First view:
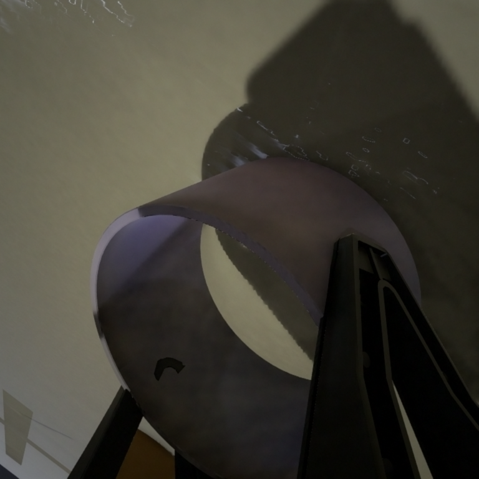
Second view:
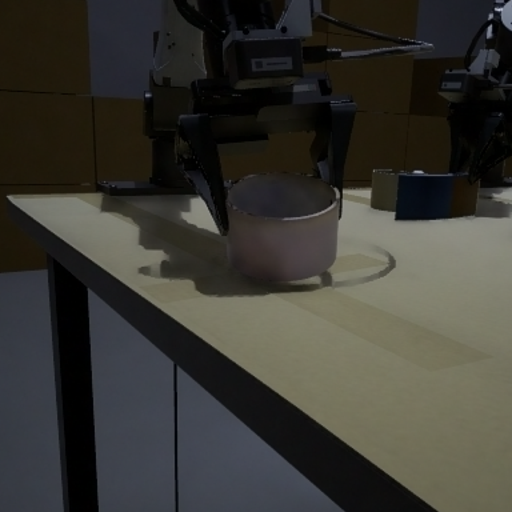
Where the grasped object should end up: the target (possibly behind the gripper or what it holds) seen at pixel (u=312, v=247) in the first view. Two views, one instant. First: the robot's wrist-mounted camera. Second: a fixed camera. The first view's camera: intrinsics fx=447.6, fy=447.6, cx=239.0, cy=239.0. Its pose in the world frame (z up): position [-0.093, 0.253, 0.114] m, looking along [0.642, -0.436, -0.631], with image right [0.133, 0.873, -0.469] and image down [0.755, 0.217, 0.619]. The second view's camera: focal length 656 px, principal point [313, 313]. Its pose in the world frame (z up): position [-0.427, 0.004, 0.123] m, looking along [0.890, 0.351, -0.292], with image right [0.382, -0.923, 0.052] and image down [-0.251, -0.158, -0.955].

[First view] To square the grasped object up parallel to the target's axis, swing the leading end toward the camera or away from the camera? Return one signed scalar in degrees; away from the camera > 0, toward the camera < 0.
-13

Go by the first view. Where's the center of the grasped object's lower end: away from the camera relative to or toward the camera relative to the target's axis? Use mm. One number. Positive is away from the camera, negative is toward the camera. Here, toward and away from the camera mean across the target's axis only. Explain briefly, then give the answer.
The first view: leading end at [291, 280], target at [312, 247]
The second view: leading end at [282, 252], target at [279, 273]
Let g be the gap along the axis, d the offset away from the first view's camera, and s the offset to the right in the first view
s ≈ -0.4 mm
In the first view it looks 13.0 mm out along the axis: 0.73 g + 0.69 d = 13.0
In the second view it looks 15.9 mm out along the axis: 0.97 g + 0.16 d + 0.18 s = 15.9
Solving: g = 16.2 mm, d = 1.7 mm
Final answer: +1.7

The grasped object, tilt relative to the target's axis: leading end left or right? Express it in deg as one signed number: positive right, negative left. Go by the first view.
+12
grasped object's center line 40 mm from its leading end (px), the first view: [217, 344]
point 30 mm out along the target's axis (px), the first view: [276, 308]
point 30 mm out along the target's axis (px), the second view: [280, 234]
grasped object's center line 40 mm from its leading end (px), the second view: [282, 204]
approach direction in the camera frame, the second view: [-0.05, 0.96, 0.29]
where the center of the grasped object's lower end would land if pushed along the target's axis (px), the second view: [281, 273]
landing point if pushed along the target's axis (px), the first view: [309, 249]

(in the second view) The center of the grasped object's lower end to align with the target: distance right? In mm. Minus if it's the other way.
-1.6

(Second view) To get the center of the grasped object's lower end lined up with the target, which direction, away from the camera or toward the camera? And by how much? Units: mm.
toward, 0.9 mm

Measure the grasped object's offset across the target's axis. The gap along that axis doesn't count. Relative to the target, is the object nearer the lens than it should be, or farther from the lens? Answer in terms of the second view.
Farther
